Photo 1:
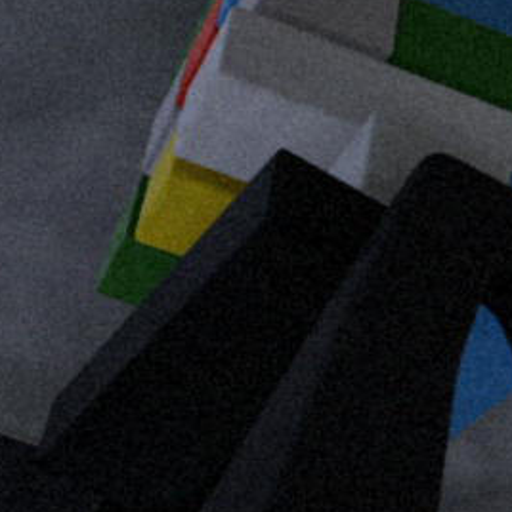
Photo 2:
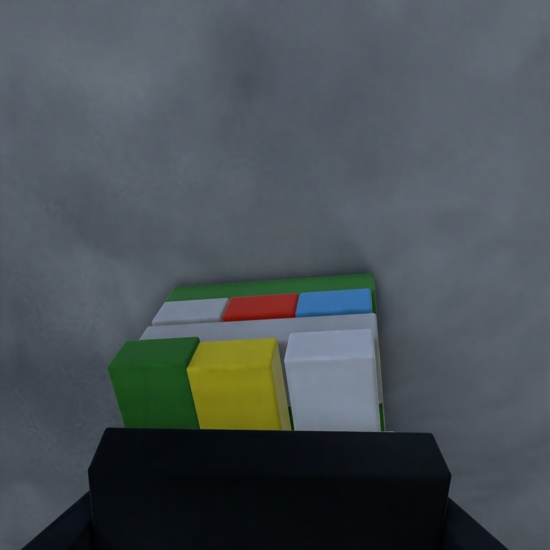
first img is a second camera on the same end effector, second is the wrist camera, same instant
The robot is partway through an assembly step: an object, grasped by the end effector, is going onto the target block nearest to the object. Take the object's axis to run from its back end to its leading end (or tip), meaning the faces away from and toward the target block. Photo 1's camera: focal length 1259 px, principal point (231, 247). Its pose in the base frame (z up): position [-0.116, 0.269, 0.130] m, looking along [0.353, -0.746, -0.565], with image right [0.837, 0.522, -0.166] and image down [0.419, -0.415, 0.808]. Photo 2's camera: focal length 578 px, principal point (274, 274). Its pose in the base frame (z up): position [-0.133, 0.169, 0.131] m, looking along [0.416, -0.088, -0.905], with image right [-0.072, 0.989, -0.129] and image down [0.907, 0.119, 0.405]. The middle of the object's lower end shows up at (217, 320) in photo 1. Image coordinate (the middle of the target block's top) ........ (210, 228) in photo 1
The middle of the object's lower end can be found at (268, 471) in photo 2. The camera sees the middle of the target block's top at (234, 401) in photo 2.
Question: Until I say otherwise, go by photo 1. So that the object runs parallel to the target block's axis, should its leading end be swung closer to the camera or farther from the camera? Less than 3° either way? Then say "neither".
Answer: Closer
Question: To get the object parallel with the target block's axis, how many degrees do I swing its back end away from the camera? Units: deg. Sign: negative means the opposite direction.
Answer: 9
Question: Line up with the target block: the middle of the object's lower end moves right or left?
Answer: Left
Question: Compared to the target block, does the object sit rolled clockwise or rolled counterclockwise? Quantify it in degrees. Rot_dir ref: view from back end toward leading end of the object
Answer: Clockwise, 10°
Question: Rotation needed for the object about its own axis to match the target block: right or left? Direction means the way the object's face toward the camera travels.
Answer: Left
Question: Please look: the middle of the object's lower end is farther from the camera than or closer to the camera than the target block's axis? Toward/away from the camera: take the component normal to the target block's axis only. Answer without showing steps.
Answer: Closer
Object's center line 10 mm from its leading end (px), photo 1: (202, 393)
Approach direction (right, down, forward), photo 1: [0.17, -0.81, 0.57]
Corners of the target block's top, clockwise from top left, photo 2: (183, 367), (271, 363), (283, 433), (199, 435)
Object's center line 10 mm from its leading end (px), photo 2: (269, 517)
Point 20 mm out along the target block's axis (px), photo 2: (210, 476)
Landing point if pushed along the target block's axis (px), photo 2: (282, 403)
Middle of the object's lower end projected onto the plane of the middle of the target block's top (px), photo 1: (244, 192)
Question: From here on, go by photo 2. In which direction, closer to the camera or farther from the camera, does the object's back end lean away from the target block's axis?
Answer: Closer
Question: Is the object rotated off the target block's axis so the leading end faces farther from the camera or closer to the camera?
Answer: Farther
